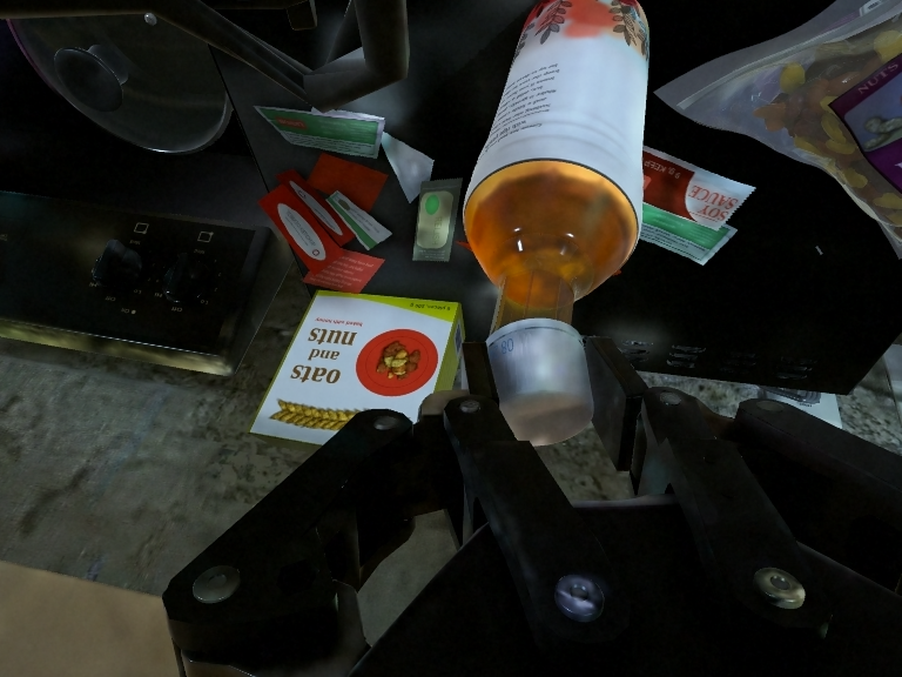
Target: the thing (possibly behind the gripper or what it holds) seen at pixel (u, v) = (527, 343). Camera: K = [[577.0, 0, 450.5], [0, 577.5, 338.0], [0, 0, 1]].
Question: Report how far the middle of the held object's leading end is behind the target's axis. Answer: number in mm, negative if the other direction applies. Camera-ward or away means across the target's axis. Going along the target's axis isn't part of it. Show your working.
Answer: Leading end at [531, 351], target at [527, 343]
Gap along the axis ≈ 7.9 mm
Pushed straight on, it lands at [534, 331]
Its miss has a component of 12.7 px toward the viewer
Scale that way ≈ 1.97 px/mm
Offset = 12.7 / 1.97 = 6.4 mm
Answer: -6.4
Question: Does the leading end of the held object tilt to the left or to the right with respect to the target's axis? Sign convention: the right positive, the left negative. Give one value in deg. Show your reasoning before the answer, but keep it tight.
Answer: Leading end at [531, 351]
20 mm back along its center line: [539, 407]
If it were straight, that would be at [523, 408]
The difference has a component of 15.5 px to the right
At about 3.61 px/mm, that's 15.5 / 3.61 = 4.3 mm
Its tail end leans asin(4.3 / 20) = 12° that way, so its leading end points to the left
Answer: -12
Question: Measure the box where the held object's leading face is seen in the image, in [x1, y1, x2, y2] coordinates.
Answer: [480, 318, 582, 381]
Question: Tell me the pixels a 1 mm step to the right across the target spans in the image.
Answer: 3.2
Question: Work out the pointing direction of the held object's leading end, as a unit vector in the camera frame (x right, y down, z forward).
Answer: [-0.02, -0.77, 0.64]
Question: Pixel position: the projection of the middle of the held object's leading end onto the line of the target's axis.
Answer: [524, 363]
